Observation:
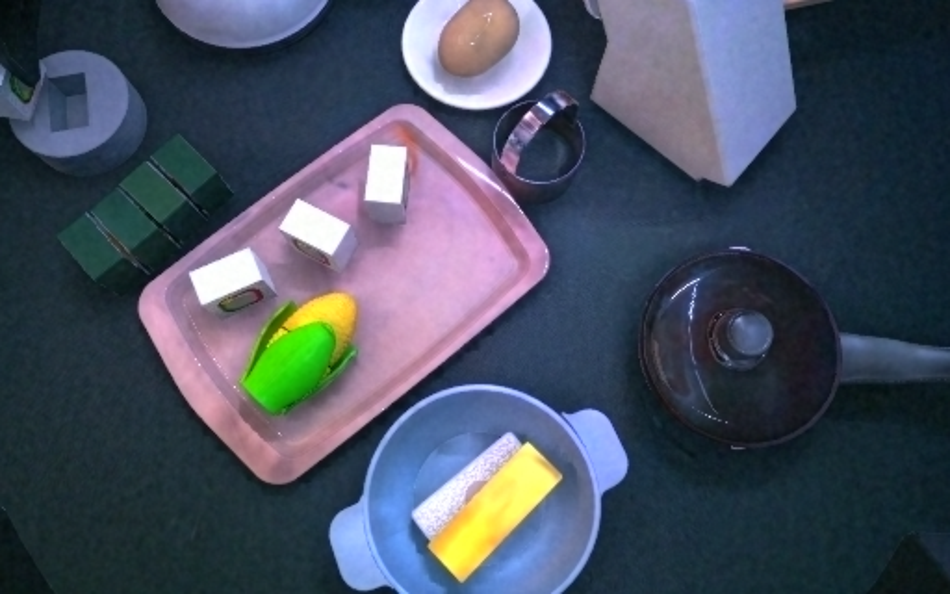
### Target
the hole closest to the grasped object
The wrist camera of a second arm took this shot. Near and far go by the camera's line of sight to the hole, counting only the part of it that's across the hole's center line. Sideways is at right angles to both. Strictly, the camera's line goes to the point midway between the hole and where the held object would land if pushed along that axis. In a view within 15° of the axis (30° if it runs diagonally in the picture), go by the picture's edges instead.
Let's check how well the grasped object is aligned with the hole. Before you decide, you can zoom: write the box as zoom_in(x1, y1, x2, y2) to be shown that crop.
zoom_in(0, 0, 190, 190)
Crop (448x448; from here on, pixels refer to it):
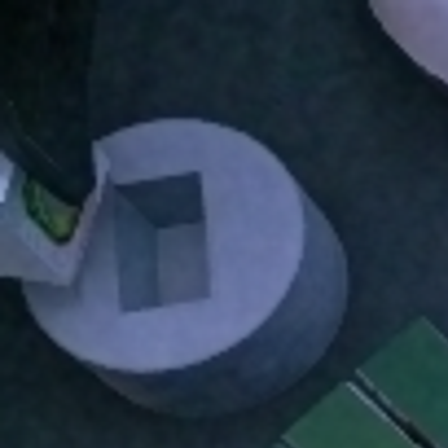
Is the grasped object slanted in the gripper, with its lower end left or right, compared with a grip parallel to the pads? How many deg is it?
0 degrees
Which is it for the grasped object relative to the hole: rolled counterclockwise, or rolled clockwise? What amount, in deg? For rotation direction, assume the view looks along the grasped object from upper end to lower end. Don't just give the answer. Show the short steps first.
Across its lower end, its midline runs from [30, 281] to [68, 153]
Matched to the hole, that would run from [55, 281] to [44, 153]
So it's rolled about 19° clockwise
Answer: Clockwise, 19 degrees
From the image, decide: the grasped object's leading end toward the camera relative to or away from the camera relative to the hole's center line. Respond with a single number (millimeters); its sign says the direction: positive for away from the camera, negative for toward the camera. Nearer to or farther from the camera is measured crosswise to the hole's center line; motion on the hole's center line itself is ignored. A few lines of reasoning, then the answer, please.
Lower end at [49, 216], hole at [160, 241]
Gap along the axis ≈ 7.3 mm
Pushed straight in, it lands at [65, 231]
Its miss has a component of 68.8 px away from the camera
Scale that way ≈ 3.4 px/mm
Offset = 68.8 / 3.4 = 20.2 mm
Answer: 20.2
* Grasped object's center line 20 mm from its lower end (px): [9, 177]
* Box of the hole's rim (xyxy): [111, 170, 211, 314]
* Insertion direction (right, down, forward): [-0.02, 0.26, 0.97]
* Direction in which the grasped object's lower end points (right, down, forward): [-0.11, 0.22, 0.97]
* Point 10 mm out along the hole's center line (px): [140, 221]
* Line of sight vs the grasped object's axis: 36 degrees
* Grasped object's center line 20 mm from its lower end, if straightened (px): [2, 173]
